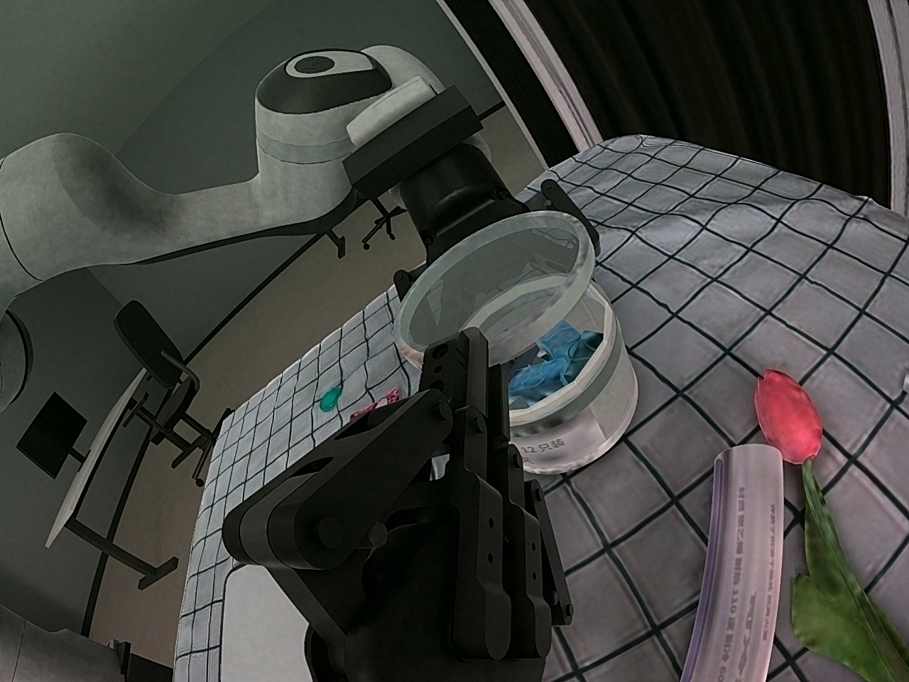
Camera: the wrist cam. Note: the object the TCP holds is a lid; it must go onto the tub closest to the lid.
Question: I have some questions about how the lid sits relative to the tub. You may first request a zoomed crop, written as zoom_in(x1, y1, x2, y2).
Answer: zoom_in(310, 160, 670, 520)
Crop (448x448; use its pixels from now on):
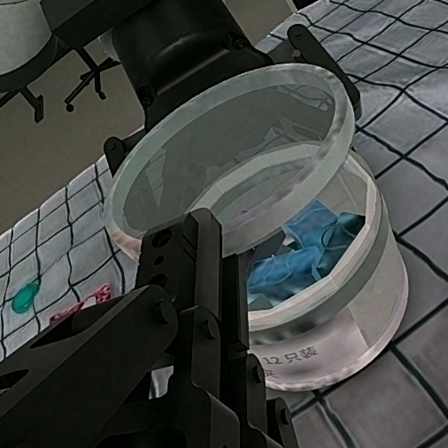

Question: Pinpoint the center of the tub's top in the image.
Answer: [265, 220]

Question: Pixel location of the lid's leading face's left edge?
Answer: [117, 235]

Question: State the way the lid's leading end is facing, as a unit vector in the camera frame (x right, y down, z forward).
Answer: [0.52, 0.66, 0.54]

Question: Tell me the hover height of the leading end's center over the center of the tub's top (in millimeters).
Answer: 33.9 mm

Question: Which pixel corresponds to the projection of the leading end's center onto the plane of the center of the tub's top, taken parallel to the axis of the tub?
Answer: [266, 221]

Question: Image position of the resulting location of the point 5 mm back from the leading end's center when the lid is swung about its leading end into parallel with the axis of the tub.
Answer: [220, 153]

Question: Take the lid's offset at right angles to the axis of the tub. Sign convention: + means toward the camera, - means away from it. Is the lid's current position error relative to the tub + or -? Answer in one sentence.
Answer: The error is +.

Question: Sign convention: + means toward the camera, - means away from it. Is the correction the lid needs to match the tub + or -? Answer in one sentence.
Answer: The correction is -.

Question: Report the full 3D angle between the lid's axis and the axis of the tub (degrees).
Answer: 1°
